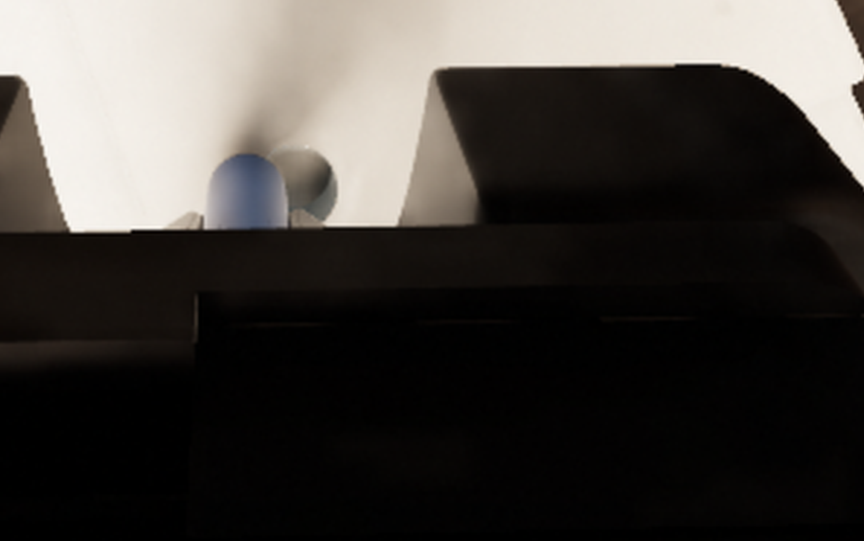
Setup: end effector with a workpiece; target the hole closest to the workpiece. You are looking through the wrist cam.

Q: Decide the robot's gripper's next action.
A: Shift the workpiece 10.0 mm right and 0.5 mm away from the camera. Then push it straight in.

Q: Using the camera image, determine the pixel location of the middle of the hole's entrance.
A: [295, 188]

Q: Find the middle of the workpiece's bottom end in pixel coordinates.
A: [246, 192]

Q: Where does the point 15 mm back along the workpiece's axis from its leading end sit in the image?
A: [245, 221]

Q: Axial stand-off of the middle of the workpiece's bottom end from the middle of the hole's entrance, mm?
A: 2.2 mm

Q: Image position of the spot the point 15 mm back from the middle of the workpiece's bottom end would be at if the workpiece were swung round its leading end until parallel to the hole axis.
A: [245, 220]

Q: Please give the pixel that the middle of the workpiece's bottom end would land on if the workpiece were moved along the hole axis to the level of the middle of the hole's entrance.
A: [246, 188]

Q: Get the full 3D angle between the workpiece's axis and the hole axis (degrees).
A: 1 degree
